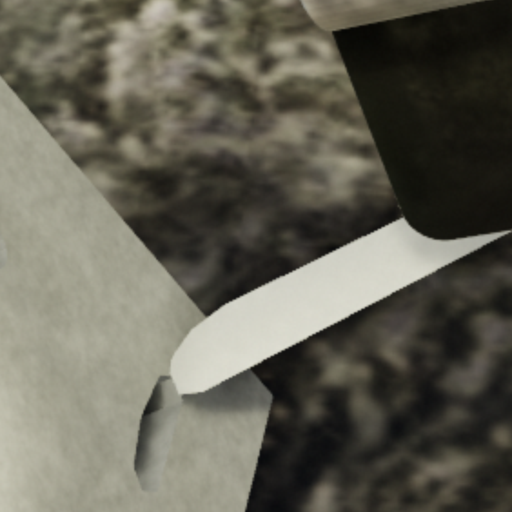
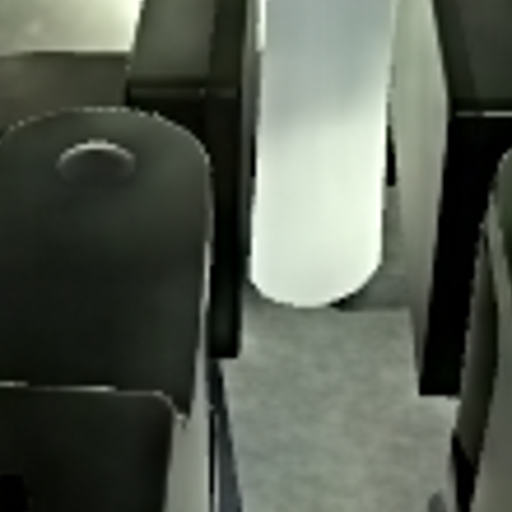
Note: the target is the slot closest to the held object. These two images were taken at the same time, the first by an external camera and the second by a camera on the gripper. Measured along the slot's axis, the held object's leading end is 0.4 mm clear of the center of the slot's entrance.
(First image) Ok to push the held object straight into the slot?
Not yet. Swing the held object's rear end 5 degrees down in the image, pivoting on its leading end. Move the held object 5 mm down in the image and 7 mm toward the camera. Then slide it straight in.

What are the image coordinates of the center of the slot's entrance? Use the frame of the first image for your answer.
(156,430)

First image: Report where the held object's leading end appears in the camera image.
(175,367)

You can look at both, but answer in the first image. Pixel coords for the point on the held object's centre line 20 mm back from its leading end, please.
(329,286)

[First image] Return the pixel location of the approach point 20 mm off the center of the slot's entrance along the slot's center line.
(321,365)

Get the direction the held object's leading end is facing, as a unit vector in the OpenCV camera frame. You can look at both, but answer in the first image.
[-0.78, 0.39, 0.49]

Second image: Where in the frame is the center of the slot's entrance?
(399,291)

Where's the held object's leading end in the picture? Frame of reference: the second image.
(315,300)

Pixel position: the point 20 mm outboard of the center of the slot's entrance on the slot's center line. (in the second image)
(411,162)

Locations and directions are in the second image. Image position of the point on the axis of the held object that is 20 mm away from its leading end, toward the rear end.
(316,184)

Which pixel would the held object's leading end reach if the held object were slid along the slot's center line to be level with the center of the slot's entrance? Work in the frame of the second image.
(315,302)

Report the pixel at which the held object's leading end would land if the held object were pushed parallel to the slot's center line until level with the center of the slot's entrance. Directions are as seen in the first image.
(172,368)

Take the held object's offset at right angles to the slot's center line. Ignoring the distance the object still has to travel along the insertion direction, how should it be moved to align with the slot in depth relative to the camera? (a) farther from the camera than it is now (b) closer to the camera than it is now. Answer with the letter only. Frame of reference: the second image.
a

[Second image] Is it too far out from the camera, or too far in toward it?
Too far in toward the camera, 2 mm.
